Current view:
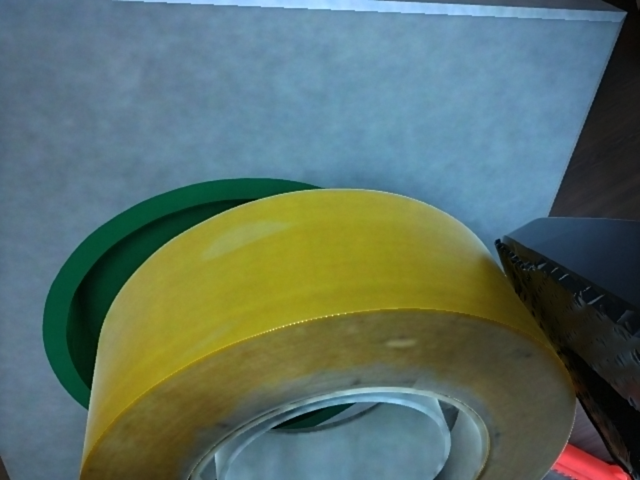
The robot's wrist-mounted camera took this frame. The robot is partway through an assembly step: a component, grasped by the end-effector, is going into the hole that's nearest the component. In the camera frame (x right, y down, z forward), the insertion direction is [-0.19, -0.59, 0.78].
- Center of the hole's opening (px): (243, 336)
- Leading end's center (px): (311, 354)
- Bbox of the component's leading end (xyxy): [99, 187, 502, 465]
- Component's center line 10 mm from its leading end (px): (324, 416)
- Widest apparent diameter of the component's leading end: 411 px
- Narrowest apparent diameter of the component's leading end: 269 px
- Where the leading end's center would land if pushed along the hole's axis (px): (292, 276)
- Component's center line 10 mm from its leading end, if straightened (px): (325, 415)
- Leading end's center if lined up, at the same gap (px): (252, 418)

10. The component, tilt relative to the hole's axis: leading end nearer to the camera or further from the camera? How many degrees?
1.6° nearer

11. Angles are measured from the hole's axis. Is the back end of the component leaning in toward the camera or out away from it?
away

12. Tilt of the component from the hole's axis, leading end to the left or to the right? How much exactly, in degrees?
0.4° right

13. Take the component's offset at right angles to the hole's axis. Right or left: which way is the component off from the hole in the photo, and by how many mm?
Right, 9.6 mm

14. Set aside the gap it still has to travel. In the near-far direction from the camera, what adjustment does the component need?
Move it farther from the camera.
